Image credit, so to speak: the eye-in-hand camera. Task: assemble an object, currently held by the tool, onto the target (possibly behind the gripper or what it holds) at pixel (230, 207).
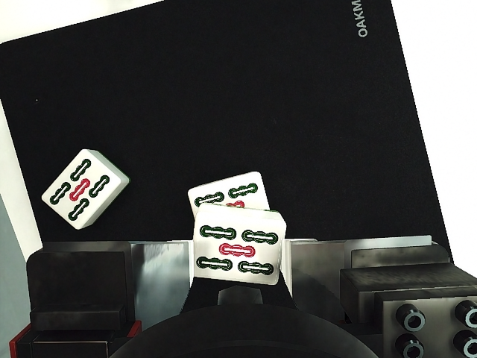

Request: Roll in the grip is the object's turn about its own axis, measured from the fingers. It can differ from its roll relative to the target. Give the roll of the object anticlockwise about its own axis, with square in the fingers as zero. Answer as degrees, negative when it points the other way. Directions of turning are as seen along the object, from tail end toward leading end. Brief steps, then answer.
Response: Across its leading end, its midline runs from (197, 230) to (276, 239)
Square in the fingers, that would run from (196, 235) to (276, 234)
So it's rolled about 7° clockwise
Answer: -7
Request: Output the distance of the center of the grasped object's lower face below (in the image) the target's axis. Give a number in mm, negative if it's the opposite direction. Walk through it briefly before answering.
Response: Leading end at (236, 235), target at (230, 207)
Gap along the axis ≈ 9.3 mm
Pushed straight on, it lands at (236, 231)
Its miss has a component of 24.2 px toward the bottom of the picture
Scale that way ≈ 1.72 px/mm
Offset = 24.2 / 1.72 = 14.1 mm
Answer: 14.1
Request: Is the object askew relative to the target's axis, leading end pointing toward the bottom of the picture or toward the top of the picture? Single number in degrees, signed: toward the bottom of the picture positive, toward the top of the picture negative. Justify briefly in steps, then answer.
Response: Leading end at (236, 235)
20 mm back along its center line: (237, 249)
If it were straight, that would be at (237, 244)
The difference has a component of 5.1 px toward the bottom of the picture
At about 2.05 px/mm, that's 5.1 / 2.05 = 2.5 mm
Its tail end leans asin(2.5 / 20) = 7° that way, so its leading end points toward the top of the picture
Answer: -7
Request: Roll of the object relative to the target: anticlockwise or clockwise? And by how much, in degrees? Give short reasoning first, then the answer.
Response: Across its leading end, its midline runs from (197, 230) to (276, 239)
Matched to the target, that would run from (198, 244) to (275, 226)
So it's rolled about 20° clockwise
Answer: clockwise, 20 deg
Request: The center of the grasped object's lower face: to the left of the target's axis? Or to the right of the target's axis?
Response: right
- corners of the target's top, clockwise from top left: (187, 189), (260, 171), (273, 226), (200, 243)
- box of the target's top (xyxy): [187, 171, 273, 243]
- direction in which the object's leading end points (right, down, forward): [-0.02, -0.15, 0.99]
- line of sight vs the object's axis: 19 deg
